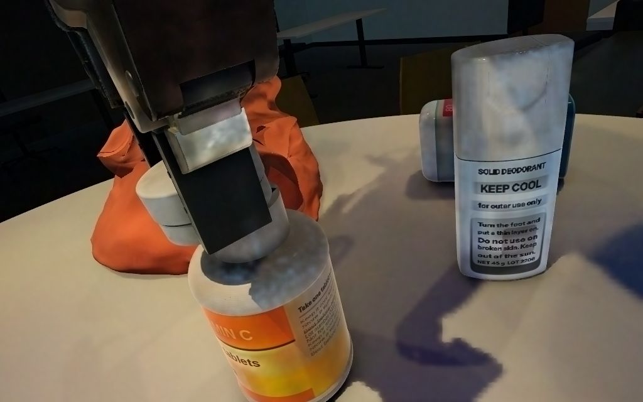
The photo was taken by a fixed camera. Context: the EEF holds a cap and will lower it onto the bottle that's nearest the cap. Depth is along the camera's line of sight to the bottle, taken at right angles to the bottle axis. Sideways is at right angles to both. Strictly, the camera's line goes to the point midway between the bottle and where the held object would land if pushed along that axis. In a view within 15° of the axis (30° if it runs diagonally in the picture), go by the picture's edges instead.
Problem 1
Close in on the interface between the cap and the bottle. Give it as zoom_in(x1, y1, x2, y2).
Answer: zoom_in(140, 120, 350, 330)
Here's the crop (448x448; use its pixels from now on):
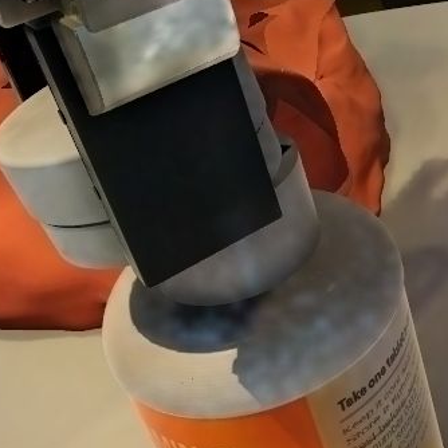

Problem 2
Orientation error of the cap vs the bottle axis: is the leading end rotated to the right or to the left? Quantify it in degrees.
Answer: 5° right

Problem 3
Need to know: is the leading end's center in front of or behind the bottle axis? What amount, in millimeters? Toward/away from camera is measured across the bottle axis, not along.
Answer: 7 mm in front

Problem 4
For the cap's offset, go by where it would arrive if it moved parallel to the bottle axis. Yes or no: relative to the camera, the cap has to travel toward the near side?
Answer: No
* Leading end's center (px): x=170, y=190
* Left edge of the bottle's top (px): x=121, y=205
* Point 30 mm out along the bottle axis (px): x=151, y=9
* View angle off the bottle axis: 63°
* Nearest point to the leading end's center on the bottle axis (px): x=205, y=157
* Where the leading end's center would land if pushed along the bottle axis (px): x=176, y=206
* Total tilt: 6°
